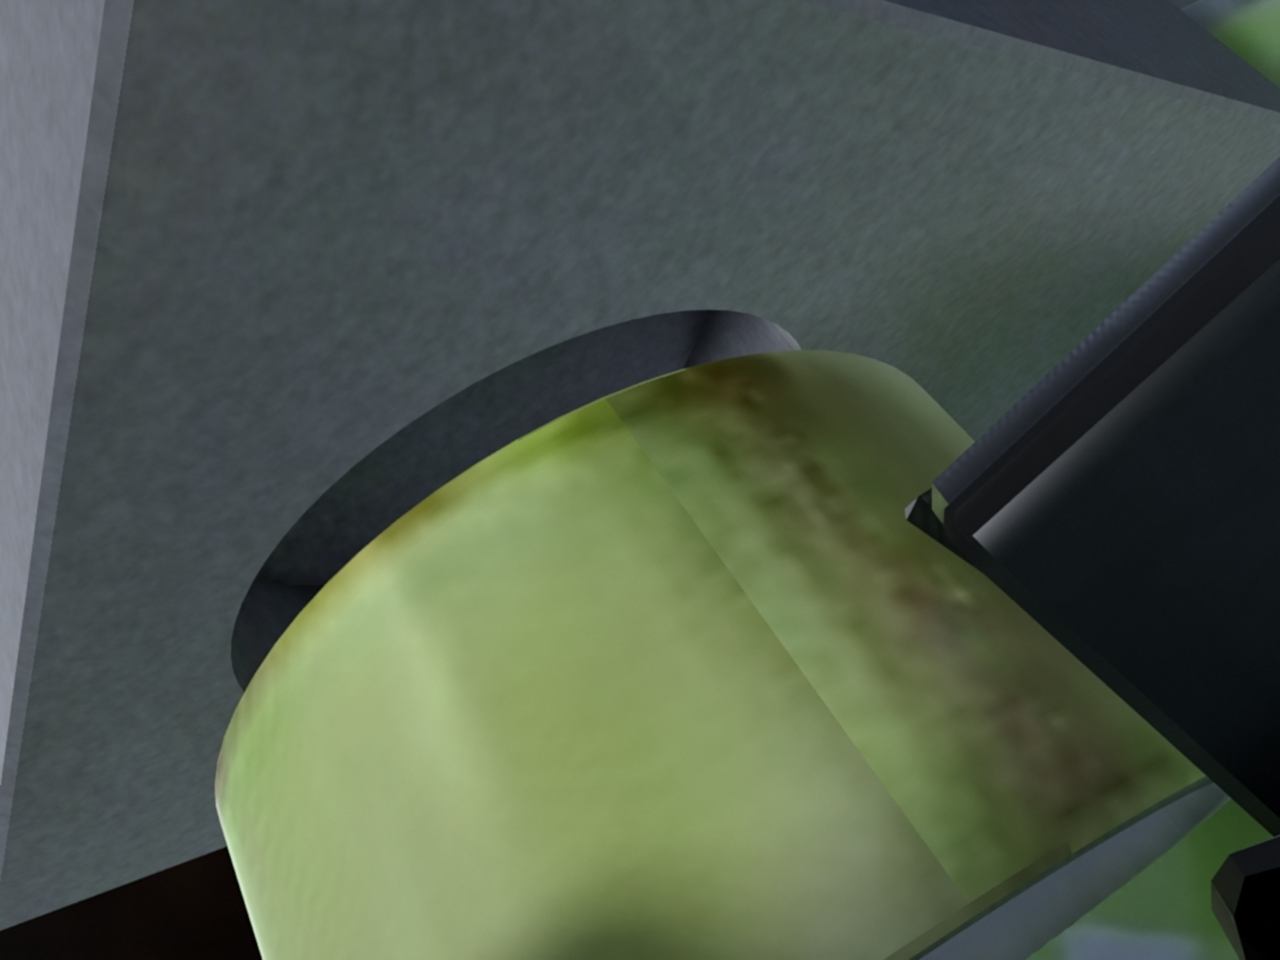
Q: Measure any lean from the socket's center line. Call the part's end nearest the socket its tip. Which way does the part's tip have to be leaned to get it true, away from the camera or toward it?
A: Toward

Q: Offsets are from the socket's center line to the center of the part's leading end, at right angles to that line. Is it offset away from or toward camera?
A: Toward

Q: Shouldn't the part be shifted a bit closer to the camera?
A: No

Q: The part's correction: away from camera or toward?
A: Away from the camera.
